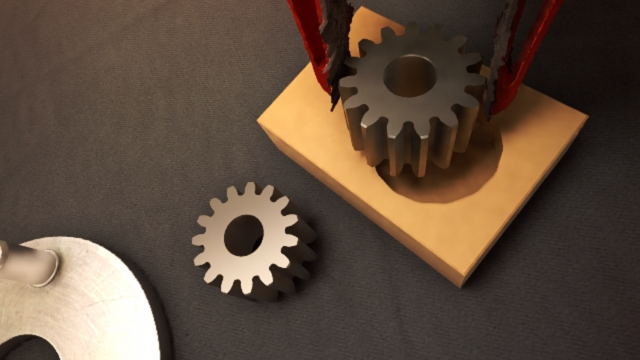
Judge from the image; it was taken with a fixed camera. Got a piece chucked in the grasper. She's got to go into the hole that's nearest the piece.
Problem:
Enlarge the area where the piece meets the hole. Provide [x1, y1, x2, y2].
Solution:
[260, 10, 570, 320]
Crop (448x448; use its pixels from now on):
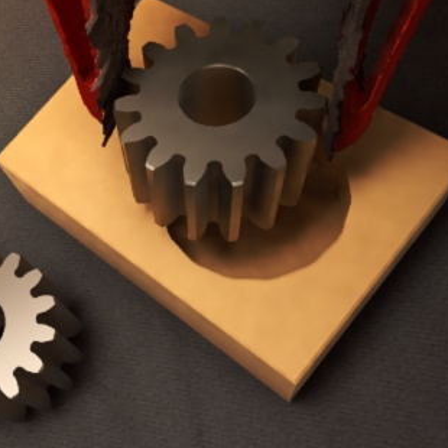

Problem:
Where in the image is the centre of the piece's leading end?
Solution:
x=215, y=163

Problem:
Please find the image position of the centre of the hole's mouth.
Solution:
x=251, y=193

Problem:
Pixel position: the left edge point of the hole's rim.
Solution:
x=160, y=201

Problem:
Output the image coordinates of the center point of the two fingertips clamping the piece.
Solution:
x=217, y=137

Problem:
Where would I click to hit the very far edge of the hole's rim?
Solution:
x=245, y=116

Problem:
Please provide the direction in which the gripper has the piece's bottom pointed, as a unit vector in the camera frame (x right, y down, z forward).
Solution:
[0.18, 0.42, 0.89]

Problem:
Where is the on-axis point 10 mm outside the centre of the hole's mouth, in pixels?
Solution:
x=251, y=173

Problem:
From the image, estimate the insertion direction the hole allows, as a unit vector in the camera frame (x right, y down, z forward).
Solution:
[0.25, 0.37, 0.89]

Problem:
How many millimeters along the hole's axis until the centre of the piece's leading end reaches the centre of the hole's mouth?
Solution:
4.4 mm

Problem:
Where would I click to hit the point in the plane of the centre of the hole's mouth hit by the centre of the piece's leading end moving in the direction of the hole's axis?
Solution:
x=216, y=172

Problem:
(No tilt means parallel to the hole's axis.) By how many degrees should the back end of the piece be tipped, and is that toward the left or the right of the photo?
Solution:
4°, toward the left.

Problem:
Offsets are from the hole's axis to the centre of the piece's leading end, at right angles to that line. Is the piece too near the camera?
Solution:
No

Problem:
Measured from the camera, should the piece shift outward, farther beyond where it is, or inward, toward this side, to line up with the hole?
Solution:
Inward

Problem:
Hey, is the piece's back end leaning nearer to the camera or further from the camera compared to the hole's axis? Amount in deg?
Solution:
Further, 3°

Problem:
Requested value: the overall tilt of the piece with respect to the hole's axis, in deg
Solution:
5°
